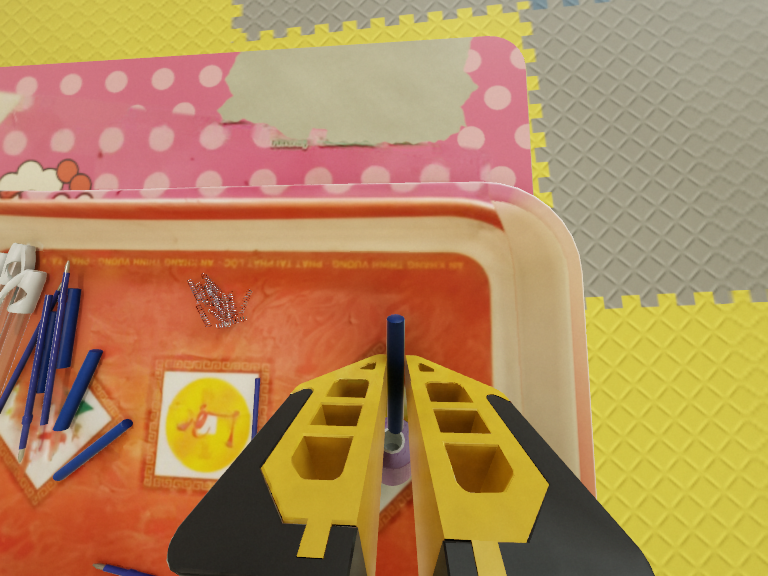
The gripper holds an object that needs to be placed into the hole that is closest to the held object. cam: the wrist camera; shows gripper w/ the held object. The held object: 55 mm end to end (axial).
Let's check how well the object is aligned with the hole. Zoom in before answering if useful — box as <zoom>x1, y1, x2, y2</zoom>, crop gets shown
<zoom>340, 370, 450, 480</zoom>
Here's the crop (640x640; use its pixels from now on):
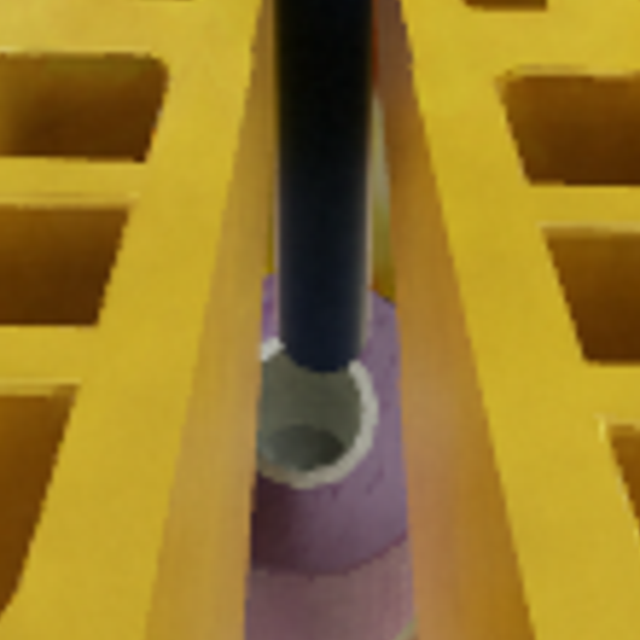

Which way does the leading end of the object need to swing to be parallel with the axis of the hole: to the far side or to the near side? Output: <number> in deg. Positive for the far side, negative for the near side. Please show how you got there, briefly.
If it were straight, the object would be seen about 33° from end-on
It's seen about 38° from end-on
Its tail end leans 38 - 33 = 5° to the far side, so its leading end points to the near side
Answer: 5

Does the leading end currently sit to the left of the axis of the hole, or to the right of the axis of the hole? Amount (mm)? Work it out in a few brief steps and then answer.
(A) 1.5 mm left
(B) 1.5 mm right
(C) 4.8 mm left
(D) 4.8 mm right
Leading end at (322, 335), hole at (302, 406)
Gap along the axis ≈ 13.3 mm
Pushed straight in, it lands at (321, 439)
Its miss has a component of 18.6 px right
Scale that way ≈ 12.28 px/mm
Offset = 18.6 / 12.28 = 1.5 mm
Answer: B

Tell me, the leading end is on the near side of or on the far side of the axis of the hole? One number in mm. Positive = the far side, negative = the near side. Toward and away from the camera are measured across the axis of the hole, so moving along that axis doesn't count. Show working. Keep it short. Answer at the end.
Leading end at (322, 335), hole at (302, 406)
Gap along the axis ≈ 13.3 mm
Pushed straight in, it lands at (321, 439)
Its miss has a component of 32.0 px to the near side
Scale that way ≈ 12.81 px/mm
Offset = 32.0 / 12.81 = 2.5 mm
Answer: -2.5

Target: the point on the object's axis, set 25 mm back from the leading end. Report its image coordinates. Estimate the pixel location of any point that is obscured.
(323, 77)

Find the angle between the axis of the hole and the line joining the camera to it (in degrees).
31°

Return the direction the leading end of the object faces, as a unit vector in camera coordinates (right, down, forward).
[0.02, 0.94, 0.35]

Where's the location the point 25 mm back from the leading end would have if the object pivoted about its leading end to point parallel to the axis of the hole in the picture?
(325, 102)

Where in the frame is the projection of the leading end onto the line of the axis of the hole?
(303, 302)
